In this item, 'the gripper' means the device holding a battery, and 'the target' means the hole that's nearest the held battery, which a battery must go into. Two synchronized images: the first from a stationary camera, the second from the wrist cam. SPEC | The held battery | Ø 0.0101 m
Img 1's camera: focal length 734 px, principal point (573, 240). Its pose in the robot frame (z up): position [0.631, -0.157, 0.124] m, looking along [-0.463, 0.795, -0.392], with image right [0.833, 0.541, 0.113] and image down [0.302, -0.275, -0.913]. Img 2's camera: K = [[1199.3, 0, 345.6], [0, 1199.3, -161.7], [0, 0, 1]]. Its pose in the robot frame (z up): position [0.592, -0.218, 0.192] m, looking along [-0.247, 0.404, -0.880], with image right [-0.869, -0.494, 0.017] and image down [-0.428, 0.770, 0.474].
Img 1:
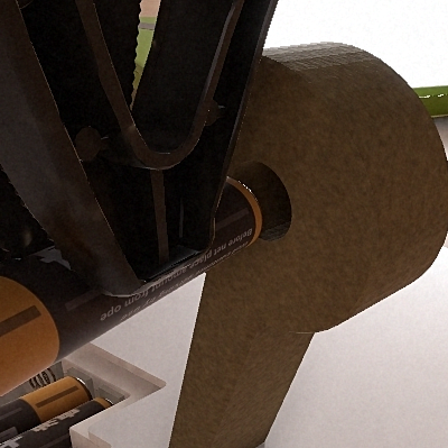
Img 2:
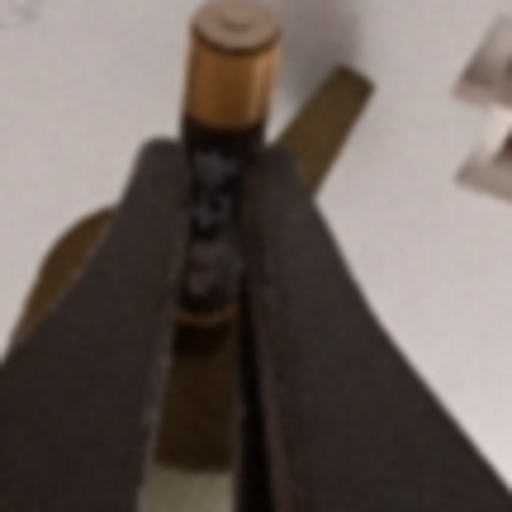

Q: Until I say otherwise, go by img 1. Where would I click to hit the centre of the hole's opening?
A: (260, 201)

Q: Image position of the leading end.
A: (231, 210)

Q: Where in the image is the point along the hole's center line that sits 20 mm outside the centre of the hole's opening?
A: (123, 246)

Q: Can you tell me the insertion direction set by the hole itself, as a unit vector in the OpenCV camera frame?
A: [0.44, -0.31, 0.84]

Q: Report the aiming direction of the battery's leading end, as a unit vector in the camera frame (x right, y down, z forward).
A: [0.20, -0.36, 0.91]

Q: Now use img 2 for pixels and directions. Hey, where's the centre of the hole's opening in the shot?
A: (189, 319)

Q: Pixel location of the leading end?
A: (201, 295)

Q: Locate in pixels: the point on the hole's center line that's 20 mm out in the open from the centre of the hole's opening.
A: (243, 214)

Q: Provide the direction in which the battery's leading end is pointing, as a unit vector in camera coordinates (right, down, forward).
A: [-0.15, 0.87, 0.47]

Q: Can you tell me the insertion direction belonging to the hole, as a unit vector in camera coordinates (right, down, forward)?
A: [-0.39, 0.81, 0.43]

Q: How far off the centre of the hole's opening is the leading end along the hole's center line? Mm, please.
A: 5.0 mm

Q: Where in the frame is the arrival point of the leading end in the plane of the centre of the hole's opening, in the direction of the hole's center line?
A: (187, 320)

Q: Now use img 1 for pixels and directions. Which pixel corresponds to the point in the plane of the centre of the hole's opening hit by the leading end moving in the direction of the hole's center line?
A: (261, 200)

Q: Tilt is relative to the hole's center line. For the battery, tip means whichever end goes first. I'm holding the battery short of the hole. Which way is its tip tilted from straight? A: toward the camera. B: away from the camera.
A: B

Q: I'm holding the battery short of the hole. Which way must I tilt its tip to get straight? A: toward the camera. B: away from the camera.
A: A

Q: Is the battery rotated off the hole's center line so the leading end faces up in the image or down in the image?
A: Up

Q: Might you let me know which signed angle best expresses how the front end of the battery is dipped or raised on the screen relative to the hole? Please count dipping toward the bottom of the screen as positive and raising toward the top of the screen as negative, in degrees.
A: -6°

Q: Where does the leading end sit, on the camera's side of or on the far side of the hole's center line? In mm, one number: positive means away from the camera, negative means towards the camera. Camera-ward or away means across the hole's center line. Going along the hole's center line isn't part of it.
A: -0.2

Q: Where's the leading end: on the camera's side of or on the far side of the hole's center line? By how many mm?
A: Camera's side, 0.2 mm
